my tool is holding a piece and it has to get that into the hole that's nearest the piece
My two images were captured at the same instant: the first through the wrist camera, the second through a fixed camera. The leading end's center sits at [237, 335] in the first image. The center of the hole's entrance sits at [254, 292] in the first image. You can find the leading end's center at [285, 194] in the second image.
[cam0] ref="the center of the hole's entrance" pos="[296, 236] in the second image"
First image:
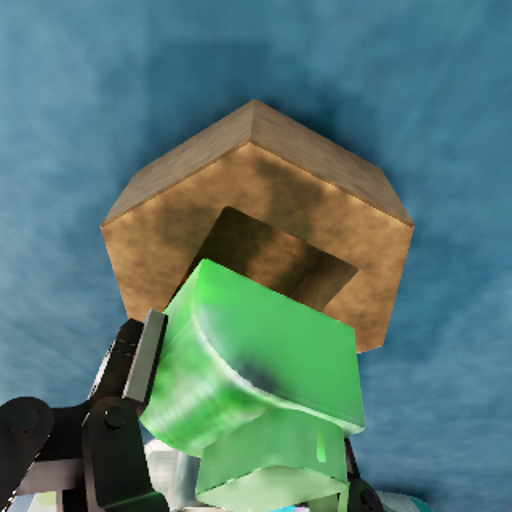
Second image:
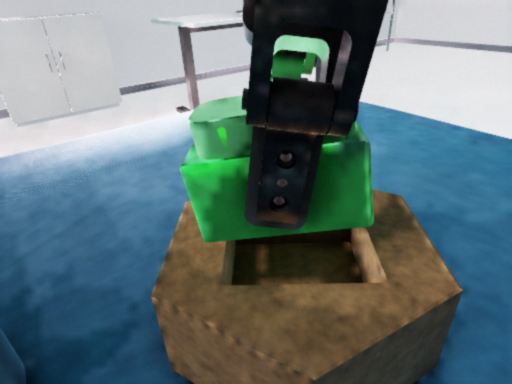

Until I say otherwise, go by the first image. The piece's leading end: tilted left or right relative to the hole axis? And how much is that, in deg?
right, 3°
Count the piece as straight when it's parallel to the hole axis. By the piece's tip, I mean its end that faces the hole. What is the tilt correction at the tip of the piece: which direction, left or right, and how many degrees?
Left, 3°
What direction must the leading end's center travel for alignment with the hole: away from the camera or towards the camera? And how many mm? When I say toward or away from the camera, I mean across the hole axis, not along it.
towards, 3.0 mm
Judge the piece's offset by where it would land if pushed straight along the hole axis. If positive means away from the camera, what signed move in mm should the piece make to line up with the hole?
-3.0 mm
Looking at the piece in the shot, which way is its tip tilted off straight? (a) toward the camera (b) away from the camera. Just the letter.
a
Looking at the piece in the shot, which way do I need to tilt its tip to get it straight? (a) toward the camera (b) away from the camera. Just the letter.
b
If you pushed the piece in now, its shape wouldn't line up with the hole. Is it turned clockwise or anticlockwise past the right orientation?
It's turned clockwise past it.
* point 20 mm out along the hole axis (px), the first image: [253, 328]
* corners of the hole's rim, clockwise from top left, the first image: [225, 204], [361, 268], [276, 357], [161, 313]
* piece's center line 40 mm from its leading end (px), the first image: [222, 447]
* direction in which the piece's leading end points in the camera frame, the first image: [0.11, -0.64, 0.76]
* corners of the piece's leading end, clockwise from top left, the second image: [224, 172], [348, 155], [374, 226], [202, 244]
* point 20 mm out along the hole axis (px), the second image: [297, 201]
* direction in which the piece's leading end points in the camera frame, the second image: [0.18, 0.85, 0.50]
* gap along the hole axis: 21.6 mm
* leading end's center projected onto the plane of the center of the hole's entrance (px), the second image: [285, 231]
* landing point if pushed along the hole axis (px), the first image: [241, 296]
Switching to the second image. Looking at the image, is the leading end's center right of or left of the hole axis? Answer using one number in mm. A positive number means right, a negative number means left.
-5.6
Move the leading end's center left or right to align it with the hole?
right
